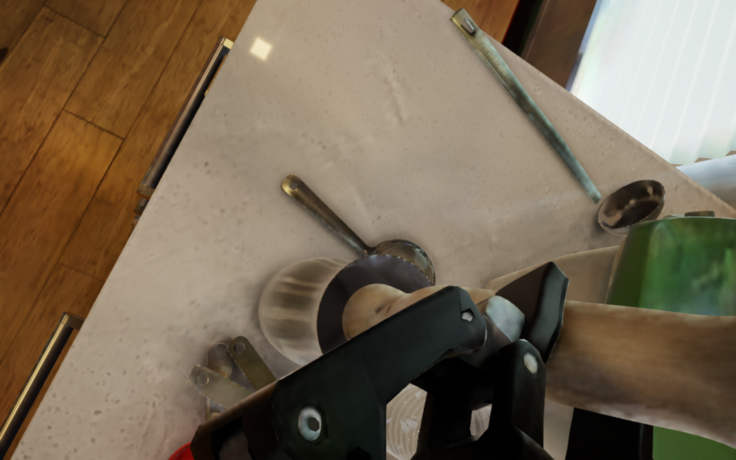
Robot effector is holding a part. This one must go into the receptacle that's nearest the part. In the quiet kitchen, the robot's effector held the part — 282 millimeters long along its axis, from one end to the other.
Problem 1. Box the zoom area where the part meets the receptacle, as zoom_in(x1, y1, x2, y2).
zoom_in(250, 160, 520, 430)
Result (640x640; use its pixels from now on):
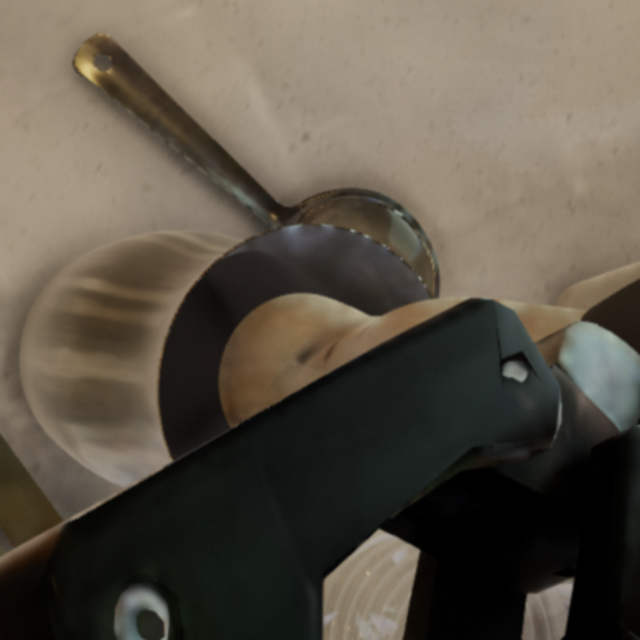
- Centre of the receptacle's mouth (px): (312, 384)
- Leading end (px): (300, 379)
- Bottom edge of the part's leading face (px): (287, 465)
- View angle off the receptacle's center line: 24.3°
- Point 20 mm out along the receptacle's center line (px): (347, 389)
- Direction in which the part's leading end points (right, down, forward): [-0.29, 0.09, 0.95]
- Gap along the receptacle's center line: 2.9 mm
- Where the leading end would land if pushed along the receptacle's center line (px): (295, 379)
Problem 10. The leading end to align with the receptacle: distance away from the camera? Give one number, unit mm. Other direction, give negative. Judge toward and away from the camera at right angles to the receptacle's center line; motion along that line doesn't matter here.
4.9
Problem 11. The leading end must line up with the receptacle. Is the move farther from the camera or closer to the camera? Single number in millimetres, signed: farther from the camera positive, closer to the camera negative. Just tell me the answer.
4.9
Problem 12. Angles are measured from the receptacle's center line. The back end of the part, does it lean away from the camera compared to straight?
No
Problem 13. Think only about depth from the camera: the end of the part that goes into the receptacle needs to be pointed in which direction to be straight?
Toward the camera
